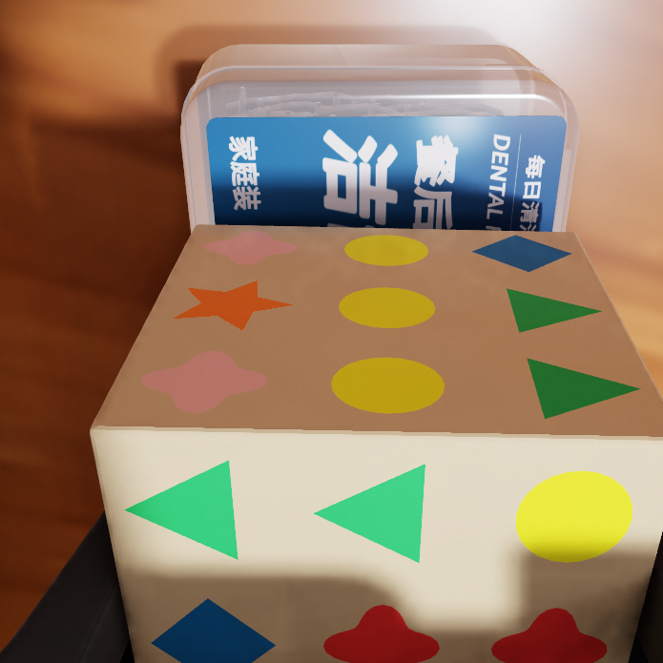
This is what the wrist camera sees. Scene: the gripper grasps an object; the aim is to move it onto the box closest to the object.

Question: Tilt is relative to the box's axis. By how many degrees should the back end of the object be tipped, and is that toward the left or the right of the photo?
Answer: 5°, toward the right.
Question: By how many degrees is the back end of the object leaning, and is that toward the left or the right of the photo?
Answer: 5°, toward the left.
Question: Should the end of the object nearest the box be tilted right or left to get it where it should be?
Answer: left
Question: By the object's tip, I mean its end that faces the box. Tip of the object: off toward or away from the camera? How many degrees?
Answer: Away, 2°
